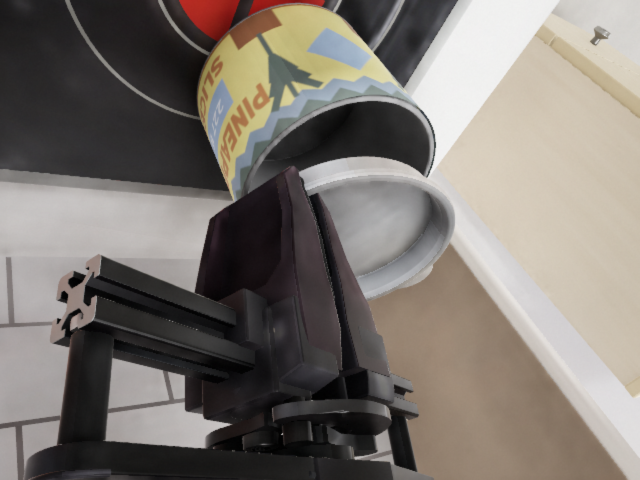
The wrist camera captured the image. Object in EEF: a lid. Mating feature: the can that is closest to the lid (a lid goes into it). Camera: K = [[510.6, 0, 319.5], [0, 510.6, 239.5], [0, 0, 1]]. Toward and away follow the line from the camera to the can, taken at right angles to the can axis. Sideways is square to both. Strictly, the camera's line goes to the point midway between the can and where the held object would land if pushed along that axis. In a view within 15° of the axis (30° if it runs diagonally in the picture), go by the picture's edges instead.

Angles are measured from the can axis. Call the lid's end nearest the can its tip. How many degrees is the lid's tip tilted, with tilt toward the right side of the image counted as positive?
10°

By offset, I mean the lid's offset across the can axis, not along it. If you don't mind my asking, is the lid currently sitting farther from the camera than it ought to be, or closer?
farther

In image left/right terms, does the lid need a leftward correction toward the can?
No
